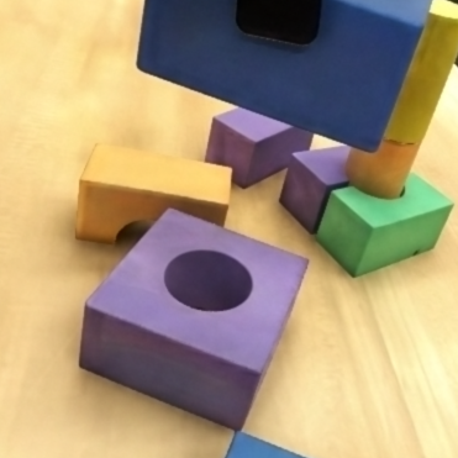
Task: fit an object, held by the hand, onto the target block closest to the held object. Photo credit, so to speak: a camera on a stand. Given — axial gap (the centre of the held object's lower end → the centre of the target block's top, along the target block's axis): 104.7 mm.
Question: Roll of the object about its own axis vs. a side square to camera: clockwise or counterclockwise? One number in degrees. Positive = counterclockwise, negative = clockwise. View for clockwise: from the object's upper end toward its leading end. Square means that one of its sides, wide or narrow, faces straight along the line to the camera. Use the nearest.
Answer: -11
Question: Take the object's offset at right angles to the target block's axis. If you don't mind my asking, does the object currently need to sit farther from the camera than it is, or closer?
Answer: farther
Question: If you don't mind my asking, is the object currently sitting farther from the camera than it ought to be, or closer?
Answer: closer
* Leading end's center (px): [286, 72]
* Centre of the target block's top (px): [209, 277]
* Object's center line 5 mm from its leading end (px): [289, 59]
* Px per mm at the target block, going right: 2.3
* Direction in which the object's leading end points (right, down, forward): [-0.25, 0.83, 0.49]
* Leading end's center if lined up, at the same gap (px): [260, 56]
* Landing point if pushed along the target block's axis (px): [229, 295]
